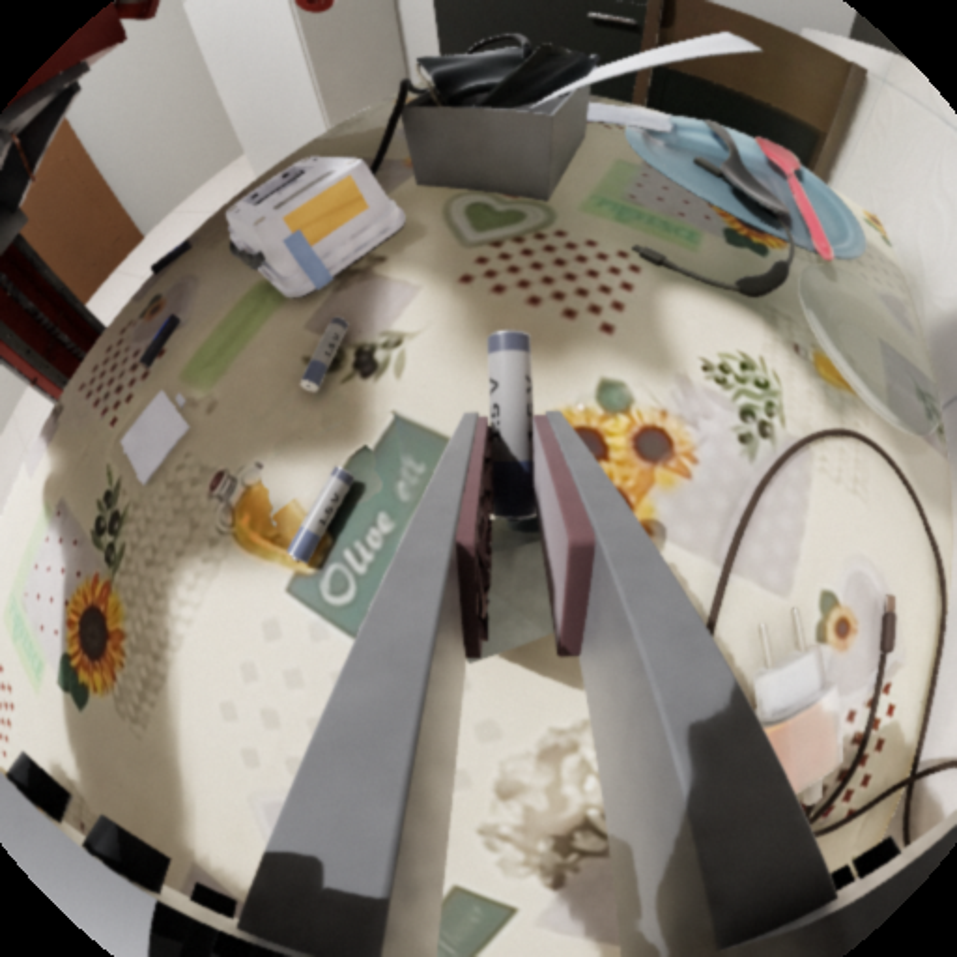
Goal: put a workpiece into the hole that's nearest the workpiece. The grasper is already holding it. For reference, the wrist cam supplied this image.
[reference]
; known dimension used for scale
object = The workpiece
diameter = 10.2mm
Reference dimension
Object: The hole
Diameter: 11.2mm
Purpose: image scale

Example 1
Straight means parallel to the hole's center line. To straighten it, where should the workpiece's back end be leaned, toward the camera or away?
It should be leaned toward the camera.
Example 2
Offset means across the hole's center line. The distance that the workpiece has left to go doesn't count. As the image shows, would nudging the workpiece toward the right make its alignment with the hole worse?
No
